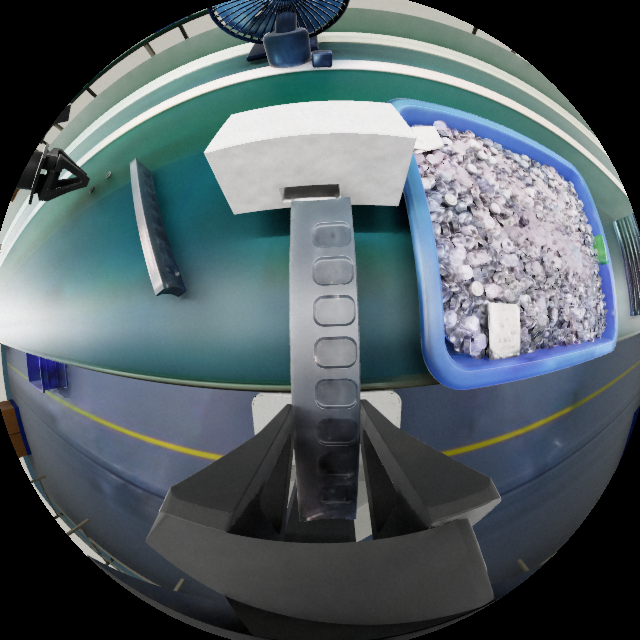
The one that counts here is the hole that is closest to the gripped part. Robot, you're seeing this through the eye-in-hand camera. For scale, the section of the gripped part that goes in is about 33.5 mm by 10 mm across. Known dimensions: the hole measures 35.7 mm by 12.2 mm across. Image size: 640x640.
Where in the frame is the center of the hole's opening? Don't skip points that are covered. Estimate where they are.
(310, 193)

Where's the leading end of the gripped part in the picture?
(321, 202)

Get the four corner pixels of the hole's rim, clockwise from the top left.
(278, 188), (340, 184), (340, 199), (282, 202)

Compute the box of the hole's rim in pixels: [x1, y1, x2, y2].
[278, 184, 340, 202]

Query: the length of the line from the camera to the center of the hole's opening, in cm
14.2 cm

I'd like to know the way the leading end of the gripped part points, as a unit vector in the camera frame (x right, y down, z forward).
[-0.02, -0.99, 0.10]

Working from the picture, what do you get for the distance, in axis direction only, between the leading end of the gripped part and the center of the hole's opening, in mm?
7

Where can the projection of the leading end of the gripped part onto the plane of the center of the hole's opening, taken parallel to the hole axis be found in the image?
(321, 195)

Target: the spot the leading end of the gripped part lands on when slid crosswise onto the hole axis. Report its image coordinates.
(310, 200)

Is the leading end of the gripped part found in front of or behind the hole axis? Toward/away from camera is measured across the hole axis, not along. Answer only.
behind

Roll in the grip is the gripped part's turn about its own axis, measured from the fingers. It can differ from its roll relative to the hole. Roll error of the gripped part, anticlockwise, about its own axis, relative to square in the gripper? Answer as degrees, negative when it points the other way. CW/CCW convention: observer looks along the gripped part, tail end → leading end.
5

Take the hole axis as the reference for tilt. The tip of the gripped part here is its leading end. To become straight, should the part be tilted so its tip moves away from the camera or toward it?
It should be tilted so its tip moves away from the camera.

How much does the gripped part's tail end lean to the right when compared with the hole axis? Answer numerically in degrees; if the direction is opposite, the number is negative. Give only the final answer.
1

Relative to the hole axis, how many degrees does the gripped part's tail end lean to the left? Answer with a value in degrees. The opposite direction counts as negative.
-1
